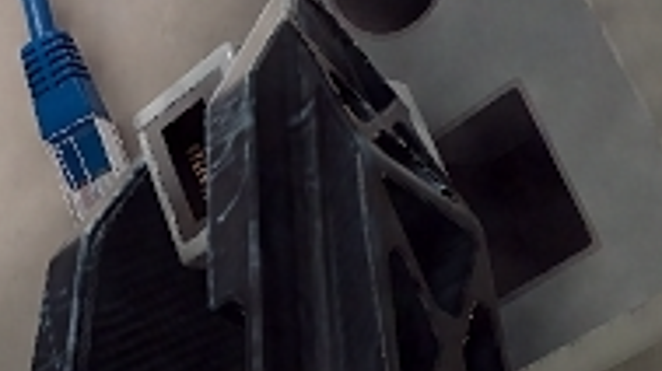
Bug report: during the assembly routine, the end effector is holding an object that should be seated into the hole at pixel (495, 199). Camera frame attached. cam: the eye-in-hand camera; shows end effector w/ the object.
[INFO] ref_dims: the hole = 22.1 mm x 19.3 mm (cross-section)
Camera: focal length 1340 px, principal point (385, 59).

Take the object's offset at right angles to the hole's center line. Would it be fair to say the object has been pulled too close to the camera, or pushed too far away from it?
pushed
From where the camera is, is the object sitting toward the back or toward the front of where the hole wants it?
back
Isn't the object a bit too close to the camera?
No
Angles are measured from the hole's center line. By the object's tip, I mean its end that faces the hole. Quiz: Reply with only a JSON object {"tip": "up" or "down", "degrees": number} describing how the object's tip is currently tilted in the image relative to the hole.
{"tip": "down", "degrees": 4}
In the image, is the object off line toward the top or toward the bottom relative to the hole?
Toward the top
